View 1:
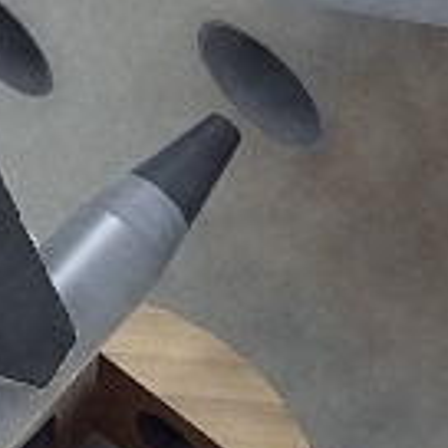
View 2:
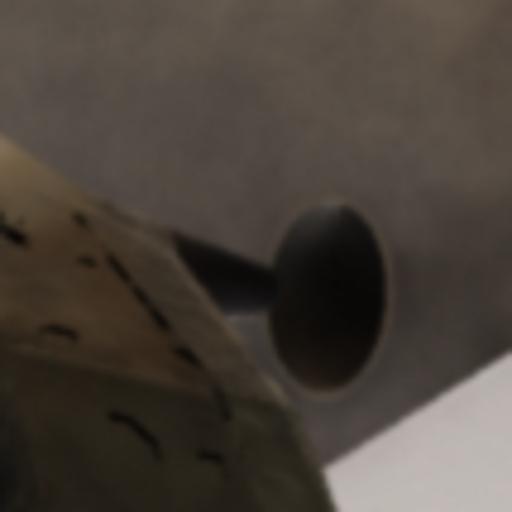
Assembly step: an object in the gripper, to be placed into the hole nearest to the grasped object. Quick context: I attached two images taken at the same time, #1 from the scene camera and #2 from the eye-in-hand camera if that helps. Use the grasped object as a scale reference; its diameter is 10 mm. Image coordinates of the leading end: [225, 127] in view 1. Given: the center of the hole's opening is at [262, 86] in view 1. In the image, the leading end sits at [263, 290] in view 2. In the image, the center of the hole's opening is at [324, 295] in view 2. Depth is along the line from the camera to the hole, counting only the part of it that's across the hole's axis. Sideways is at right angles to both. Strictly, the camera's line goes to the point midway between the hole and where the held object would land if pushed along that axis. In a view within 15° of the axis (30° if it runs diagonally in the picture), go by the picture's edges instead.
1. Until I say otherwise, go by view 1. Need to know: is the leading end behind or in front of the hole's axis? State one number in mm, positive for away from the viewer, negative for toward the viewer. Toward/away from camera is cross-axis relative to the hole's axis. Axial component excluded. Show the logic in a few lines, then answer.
View 1: leading end at [225, 127], hole at [262, 86]
View 2: leading end at [263, 290], hole at [324, 295]
Let g be the gap along the axis, d the offset away from view 1's camera, and s the offset downward in view 1
s ≈ 0.4 mm
In view 1 it looks 4.8 mm out along the axis: 0.92 g + 0.4 d = 4.8
In view 2 it looks 0.1 mm across the axis (down is positive): -0.85 d - 0.52 s = 0.1
Solving: g = 5.4 mm, d = -0.4 mm
Answer: -0.4
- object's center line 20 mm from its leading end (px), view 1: [80, 285]
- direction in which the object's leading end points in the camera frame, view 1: [0.64, -0.68, 0.35]
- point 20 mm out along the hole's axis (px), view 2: [99, 273]
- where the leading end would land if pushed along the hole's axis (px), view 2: [320, 296]
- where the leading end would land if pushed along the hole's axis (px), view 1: [265, 88]
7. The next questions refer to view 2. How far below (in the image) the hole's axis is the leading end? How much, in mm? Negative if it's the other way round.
0.1
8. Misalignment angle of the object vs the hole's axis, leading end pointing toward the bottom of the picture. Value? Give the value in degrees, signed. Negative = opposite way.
1
